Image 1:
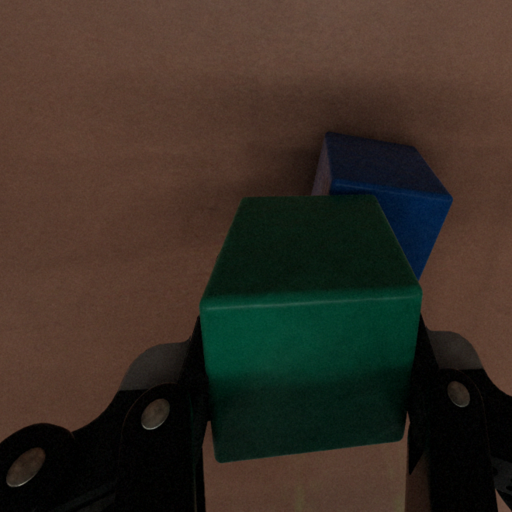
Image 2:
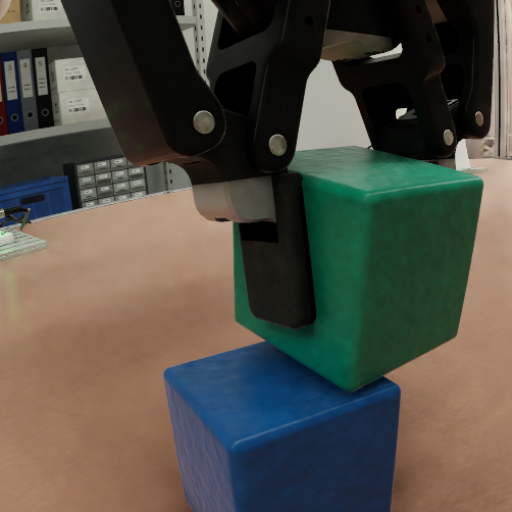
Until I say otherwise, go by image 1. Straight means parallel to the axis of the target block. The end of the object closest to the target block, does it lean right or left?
It leans left.
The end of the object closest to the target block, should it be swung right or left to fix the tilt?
It should be swung right.
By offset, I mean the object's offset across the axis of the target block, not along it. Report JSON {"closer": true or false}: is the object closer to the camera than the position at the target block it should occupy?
{"closer": true}
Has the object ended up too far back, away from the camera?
No
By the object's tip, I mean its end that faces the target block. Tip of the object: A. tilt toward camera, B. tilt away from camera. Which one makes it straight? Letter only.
A
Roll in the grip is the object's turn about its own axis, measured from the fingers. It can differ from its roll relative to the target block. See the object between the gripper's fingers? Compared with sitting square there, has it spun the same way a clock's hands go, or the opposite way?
It has spun the opposite way to a clock's hands, by 3°.
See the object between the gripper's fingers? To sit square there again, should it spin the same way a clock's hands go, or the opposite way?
It should spin the same way as a clock's hands, by 3°.
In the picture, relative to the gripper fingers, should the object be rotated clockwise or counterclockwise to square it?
It should be rotated clockwise.
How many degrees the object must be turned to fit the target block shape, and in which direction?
10° clockwise
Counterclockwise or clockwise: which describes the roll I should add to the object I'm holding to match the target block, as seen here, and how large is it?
Clockwise, 10°.
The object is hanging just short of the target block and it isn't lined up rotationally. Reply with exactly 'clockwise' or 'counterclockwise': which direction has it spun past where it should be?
counterclockwise
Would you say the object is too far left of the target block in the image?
Yes
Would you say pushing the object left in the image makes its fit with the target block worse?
Yes
